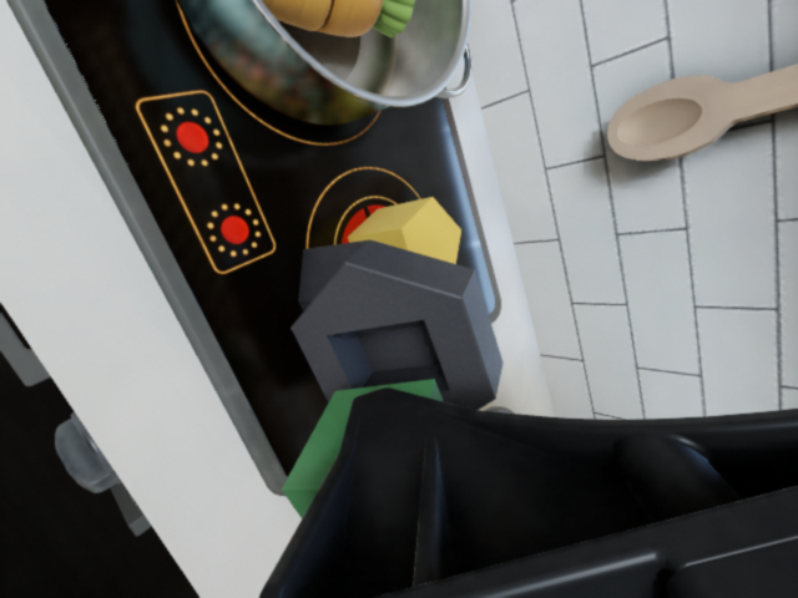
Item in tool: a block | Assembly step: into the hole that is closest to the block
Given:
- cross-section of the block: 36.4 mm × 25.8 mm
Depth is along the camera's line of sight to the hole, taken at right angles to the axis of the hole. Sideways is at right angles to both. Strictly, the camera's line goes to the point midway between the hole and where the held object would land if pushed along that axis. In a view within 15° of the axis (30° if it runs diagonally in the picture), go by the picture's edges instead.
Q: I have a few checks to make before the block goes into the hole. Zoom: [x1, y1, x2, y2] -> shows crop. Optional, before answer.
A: [290, 210, 550, 470]
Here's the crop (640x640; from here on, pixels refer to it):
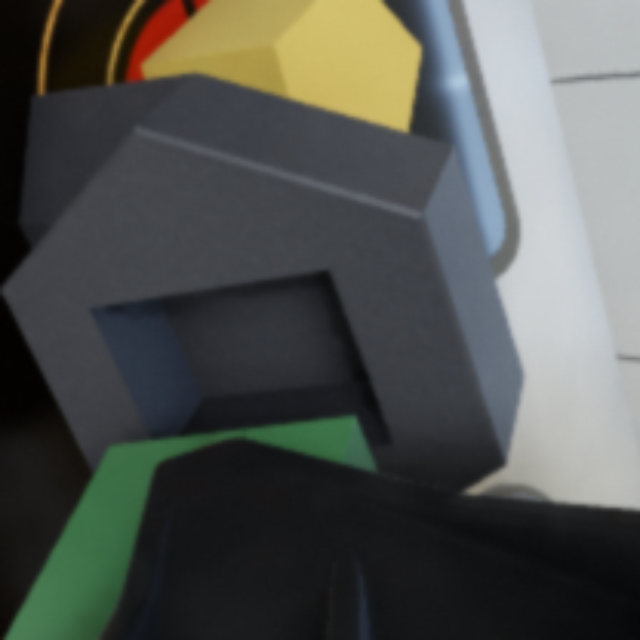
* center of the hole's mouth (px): x=237, y=374
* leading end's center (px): x=260, y=502
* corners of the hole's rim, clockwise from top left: x=89, y=308, x=329, y=269, x=394, y=444, x=162, y=462
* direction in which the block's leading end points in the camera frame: [0.25, -0.50, 0.83]
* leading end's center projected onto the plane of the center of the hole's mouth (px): x=292, y=438
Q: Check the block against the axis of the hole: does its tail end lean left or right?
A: right
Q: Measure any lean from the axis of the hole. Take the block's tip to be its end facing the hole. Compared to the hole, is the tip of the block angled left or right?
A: Left.
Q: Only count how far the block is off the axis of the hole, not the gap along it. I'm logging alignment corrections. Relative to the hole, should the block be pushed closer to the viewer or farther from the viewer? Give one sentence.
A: It should be pushed closer to the viewer.
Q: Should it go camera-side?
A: Yes.
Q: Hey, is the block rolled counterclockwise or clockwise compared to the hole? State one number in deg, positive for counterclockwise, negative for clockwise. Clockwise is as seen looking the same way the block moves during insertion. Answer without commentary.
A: -1
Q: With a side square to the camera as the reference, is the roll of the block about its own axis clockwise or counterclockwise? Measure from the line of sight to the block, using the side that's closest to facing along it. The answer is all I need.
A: counterclockwise
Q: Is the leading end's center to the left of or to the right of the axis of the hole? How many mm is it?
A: right, 11.5 mm
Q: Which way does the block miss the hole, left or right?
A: right
